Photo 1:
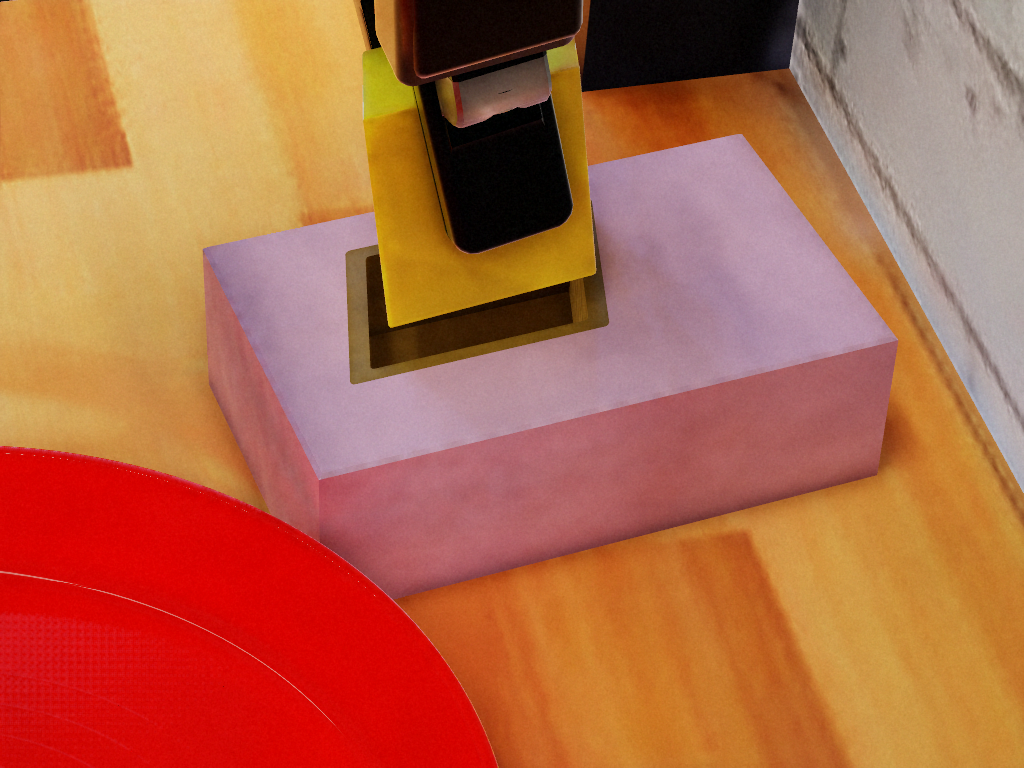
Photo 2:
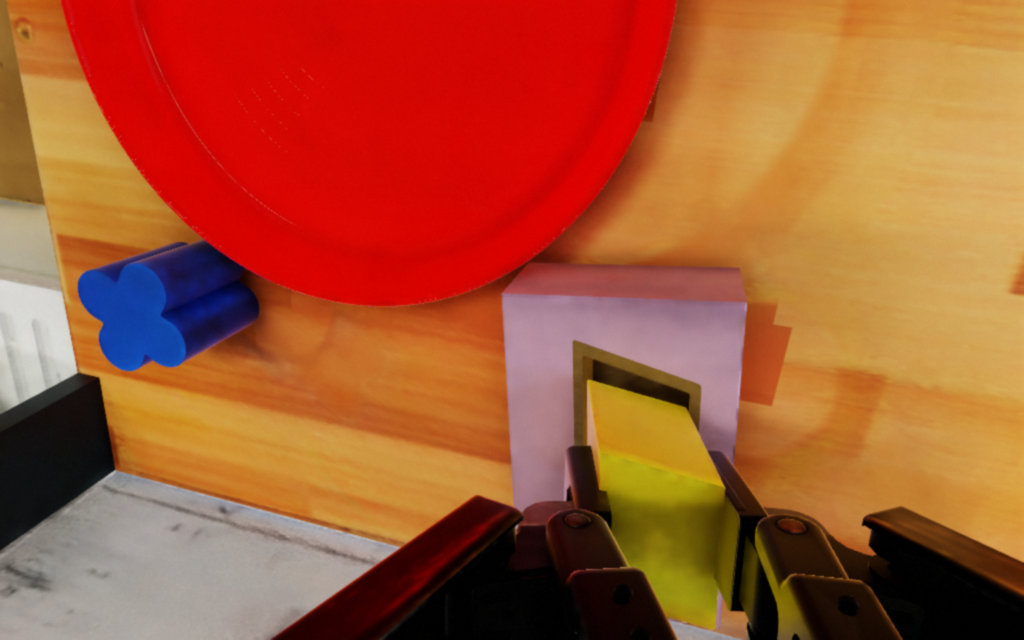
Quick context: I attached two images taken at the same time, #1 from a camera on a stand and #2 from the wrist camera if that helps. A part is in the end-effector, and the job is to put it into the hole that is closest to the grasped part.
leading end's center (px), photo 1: [490, 264]
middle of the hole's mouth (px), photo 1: [475, 287]
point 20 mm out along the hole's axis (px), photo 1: [478, 197]
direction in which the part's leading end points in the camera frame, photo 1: [0.09, 0.86, 0.50]
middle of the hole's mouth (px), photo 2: [634, 438]
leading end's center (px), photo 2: [635, 455]
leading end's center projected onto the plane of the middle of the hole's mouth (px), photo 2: [636, 447]
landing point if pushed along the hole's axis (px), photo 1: [489, 282]
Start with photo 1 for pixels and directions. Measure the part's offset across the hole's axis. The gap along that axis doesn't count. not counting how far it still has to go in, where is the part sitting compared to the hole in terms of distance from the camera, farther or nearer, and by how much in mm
farther, 1.8 mm
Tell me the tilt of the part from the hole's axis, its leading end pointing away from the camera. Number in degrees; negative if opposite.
-11
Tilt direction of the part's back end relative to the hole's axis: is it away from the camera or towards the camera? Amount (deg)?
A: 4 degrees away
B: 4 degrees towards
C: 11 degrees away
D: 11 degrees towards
C
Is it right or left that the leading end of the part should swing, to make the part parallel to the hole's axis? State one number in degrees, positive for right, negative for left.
-7
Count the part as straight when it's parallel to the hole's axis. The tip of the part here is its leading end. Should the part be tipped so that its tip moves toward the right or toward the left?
Its tip should move toward the left.
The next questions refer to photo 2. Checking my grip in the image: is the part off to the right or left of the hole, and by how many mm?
Right, 1.1 mm
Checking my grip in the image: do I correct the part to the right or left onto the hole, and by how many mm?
Left, 1.1 mm
